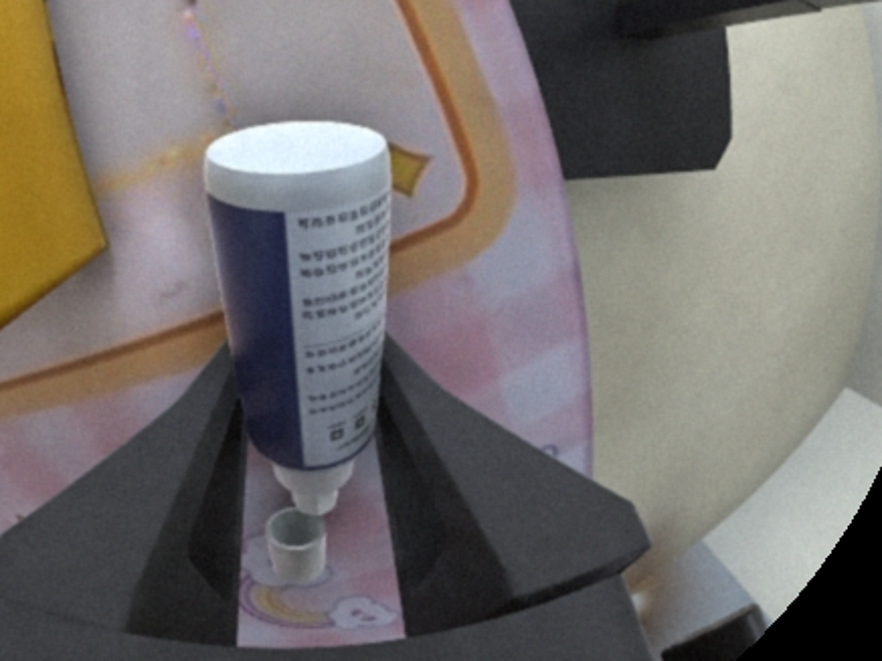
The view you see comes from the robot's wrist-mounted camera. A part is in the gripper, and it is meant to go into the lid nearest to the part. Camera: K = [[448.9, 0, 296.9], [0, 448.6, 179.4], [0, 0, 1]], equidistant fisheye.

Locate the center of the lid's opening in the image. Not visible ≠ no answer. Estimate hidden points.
(295, 527)
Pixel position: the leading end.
(315, 497)
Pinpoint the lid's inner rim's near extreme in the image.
(296, 546)
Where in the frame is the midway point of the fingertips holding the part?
(306, 348)
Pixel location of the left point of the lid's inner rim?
(269, 528)
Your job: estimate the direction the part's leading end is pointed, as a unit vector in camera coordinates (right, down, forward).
[0.05, 0.93, 0.36]
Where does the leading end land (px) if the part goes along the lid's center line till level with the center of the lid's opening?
(315, 506)
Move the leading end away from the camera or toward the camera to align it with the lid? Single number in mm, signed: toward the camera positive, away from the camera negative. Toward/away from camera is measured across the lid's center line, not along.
8.7
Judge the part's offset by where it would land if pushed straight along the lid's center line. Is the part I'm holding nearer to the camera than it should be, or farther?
It's farther than it should be.
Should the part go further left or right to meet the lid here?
left
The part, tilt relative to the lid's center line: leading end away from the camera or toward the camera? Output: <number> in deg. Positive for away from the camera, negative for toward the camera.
14
